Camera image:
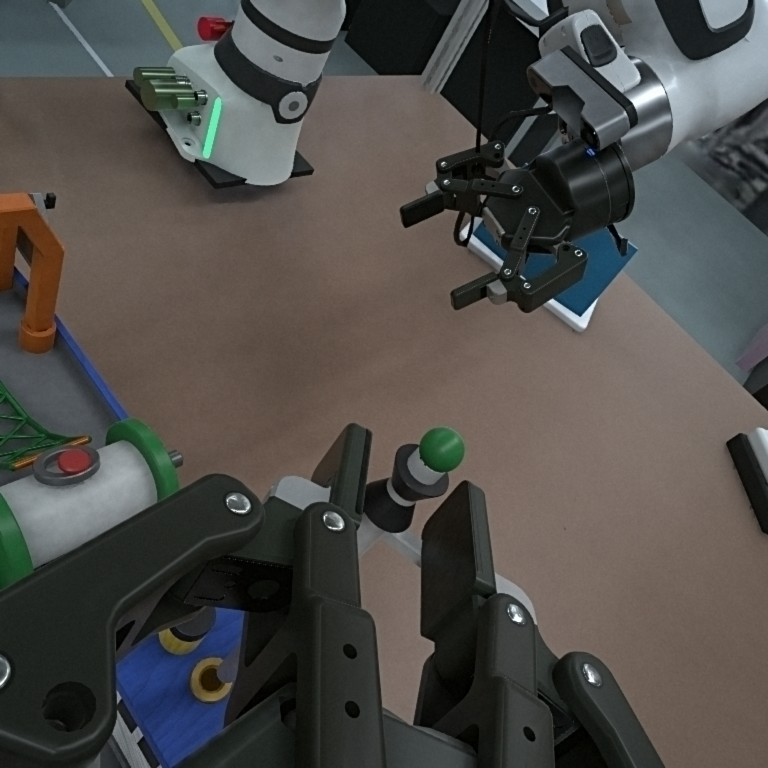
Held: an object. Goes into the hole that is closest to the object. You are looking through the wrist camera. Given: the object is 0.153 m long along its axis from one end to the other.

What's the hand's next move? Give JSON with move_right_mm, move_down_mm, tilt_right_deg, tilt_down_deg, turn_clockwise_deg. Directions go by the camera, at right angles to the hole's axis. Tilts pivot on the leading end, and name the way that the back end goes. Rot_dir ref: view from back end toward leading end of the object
{"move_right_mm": -1.8, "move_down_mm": -1.4, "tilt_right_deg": -3, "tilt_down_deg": 4, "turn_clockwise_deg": 0}
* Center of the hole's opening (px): [212, 678]
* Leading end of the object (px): [225, 673]
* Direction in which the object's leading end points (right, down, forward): [-0.50, 0.63, 0.60]
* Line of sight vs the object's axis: 27 degrees
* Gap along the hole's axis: 12.4 mm
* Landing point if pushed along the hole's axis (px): [216, 683]
